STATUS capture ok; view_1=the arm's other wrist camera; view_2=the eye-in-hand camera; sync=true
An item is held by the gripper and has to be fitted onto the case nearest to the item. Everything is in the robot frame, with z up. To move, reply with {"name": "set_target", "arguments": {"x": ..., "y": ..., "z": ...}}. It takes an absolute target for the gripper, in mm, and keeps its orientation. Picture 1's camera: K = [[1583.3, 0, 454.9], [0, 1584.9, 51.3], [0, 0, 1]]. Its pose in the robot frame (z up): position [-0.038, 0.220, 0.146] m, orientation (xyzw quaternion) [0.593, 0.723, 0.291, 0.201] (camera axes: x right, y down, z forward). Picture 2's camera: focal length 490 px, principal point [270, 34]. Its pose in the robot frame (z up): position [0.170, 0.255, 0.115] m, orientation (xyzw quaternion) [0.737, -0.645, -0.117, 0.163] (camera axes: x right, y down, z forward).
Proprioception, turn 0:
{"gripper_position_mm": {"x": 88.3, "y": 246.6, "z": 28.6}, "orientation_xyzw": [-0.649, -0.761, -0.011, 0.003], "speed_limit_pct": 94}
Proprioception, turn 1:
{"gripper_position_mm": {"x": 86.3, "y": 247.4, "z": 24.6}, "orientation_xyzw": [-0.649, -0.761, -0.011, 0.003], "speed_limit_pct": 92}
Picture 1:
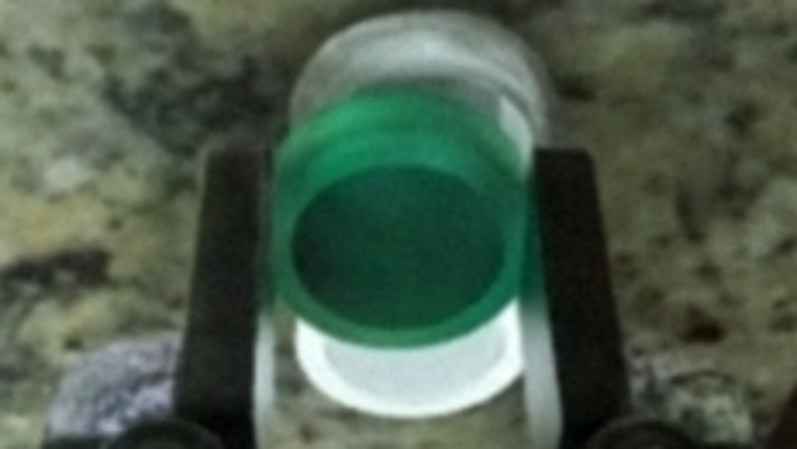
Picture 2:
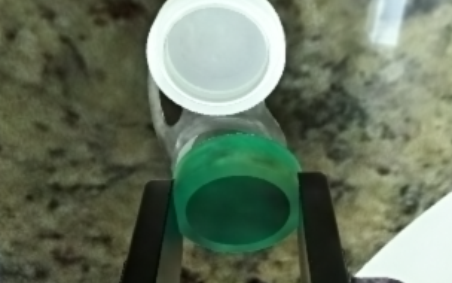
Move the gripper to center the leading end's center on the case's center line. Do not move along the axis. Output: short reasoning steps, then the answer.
Now at {"x": 86.3, "y": 247.4, "z": 24.6}
Move by {"x": -1.9, "y": 3.3, "z": 0.0}
x: 86.3 - 1.9 = 84.4
y: 247.4 + 3.3 = 250.7
z: 24.6 + 0.0 = 24.6
Answer: {"name": "set_target", "arguments": {"x": 84.4, "y": 250.7, "z": 24.6}}

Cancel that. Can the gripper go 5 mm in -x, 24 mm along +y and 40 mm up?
{"name": "set_target", "arguments": {"x": 81.3, "y": 271.4, "z": 64.6}}

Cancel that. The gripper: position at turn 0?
{"x": 88.3, "y": 246.6, "z": 28.6}
